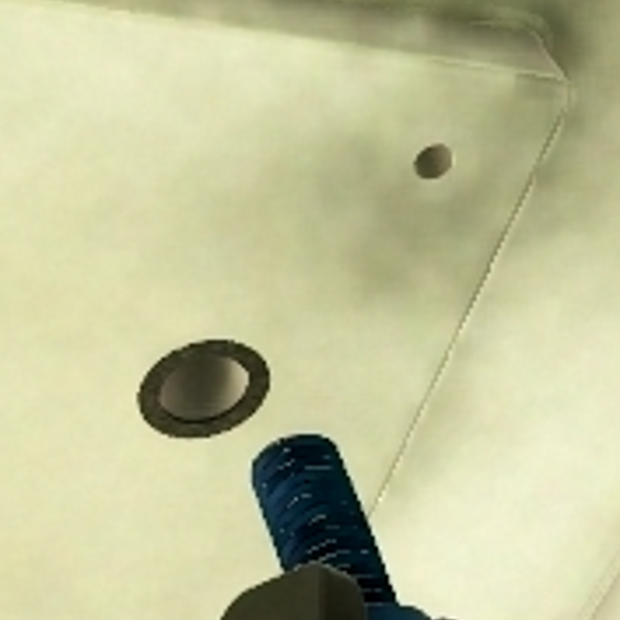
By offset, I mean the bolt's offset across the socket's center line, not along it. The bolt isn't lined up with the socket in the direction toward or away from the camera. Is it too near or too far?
Too near

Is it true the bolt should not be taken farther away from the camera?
No

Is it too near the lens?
Yes

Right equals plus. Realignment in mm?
-5.7 mm
